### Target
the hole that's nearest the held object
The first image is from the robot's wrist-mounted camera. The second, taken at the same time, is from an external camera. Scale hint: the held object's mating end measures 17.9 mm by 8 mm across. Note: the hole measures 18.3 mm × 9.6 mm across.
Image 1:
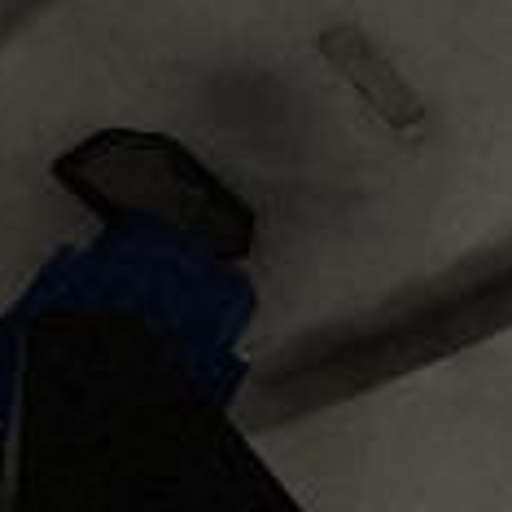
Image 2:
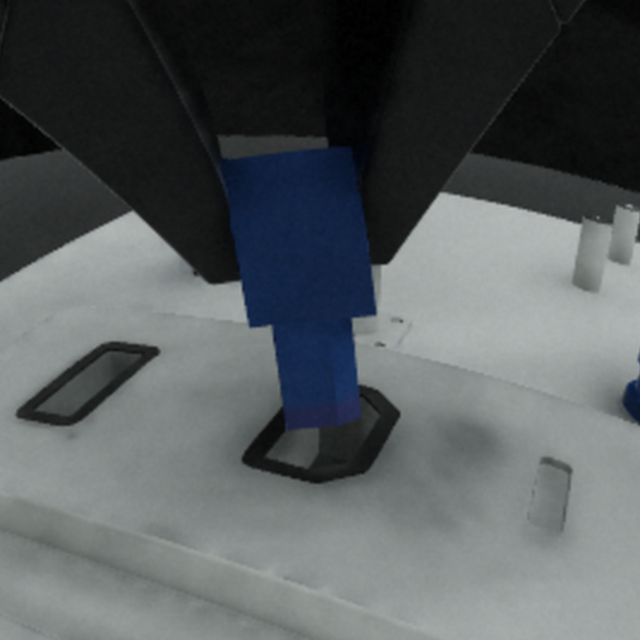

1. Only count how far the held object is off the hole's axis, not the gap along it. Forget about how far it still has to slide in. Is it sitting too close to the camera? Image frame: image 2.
Yes
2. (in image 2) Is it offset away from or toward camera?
Toward
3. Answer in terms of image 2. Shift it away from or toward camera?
Away
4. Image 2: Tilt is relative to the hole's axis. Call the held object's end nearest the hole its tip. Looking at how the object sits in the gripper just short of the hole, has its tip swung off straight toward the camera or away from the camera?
Its tip has swung 17.0° toward the camera.
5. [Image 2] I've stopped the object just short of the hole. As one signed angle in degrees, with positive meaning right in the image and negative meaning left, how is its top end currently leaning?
-7.3°
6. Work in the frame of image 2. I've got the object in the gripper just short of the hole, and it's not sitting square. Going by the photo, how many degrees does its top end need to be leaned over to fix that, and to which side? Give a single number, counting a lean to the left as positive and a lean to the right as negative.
-7.3°
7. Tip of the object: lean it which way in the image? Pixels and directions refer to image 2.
Left
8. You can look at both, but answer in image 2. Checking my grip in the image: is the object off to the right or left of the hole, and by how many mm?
Left, 1 mm
